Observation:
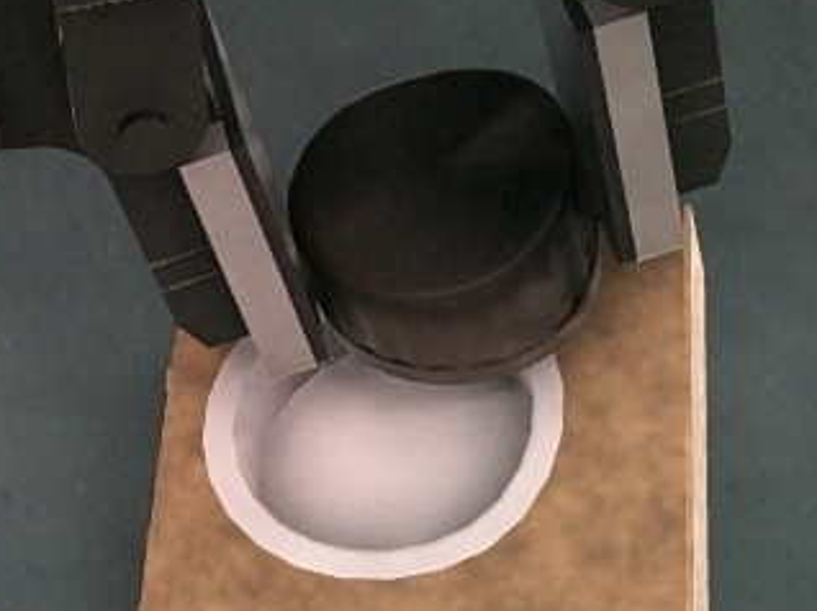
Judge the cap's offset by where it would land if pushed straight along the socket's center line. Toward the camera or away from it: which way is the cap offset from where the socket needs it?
Away
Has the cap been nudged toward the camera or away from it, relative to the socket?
Away from it
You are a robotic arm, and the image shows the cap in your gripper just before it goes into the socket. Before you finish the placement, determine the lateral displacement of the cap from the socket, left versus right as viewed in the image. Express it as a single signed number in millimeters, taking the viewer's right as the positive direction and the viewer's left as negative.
+13 mm
